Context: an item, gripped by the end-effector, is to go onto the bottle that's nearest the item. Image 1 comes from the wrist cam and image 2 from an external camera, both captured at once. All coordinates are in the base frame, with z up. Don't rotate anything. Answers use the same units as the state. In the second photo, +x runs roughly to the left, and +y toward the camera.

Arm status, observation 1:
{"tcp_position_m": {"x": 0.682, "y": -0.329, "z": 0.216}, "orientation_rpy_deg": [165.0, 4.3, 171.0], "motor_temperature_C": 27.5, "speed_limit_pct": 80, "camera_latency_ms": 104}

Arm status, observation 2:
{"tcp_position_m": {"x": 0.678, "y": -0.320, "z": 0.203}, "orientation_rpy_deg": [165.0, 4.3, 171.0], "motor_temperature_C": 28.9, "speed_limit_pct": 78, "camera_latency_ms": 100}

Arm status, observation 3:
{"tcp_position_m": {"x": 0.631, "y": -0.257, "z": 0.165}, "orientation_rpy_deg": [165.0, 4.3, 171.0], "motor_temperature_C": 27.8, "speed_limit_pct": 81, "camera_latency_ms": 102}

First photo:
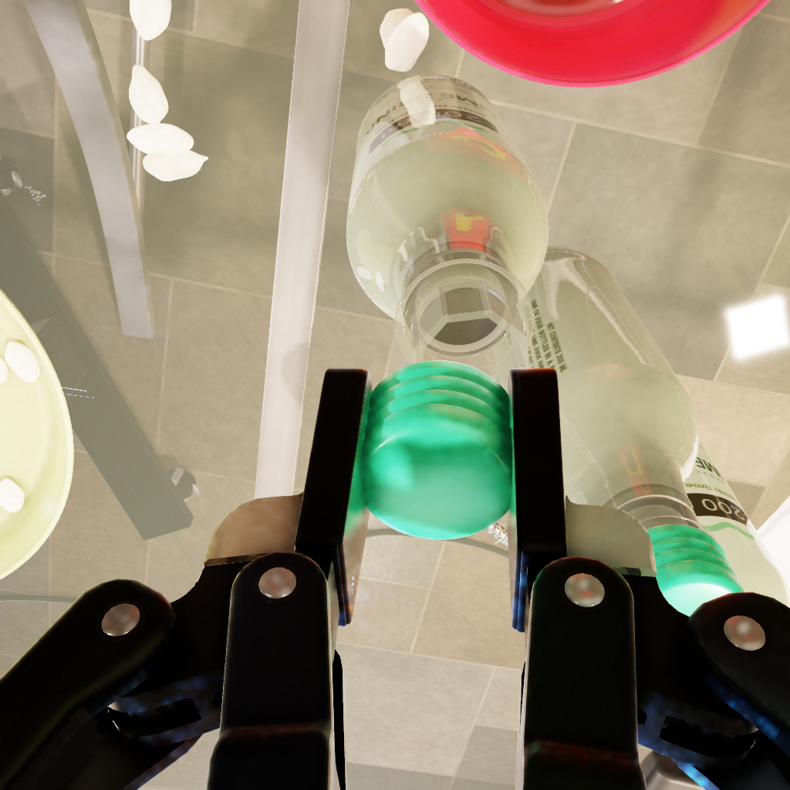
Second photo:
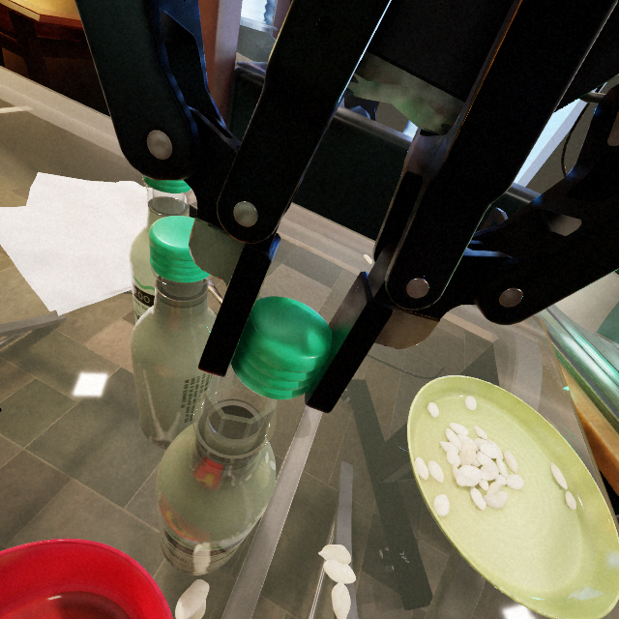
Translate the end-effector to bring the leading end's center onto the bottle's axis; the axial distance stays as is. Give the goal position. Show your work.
Now at {"x": 0.631, "y": -0.257, "z": 0.165}
Move by {"x": 0.007, "y": 0.008, "z": 0.000}
x: 0.631 + 0.007 = 0.638
y: -0.257 + 0.008 = -0.249
z: 0.165 + 0.000 = 0.165
So: {"x": 0.638, "y": -0.249, "z": 0.165}
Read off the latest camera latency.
102 ms
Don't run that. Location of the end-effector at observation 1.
{"x": 0.682, "y": -0.329, "z": 0.216}
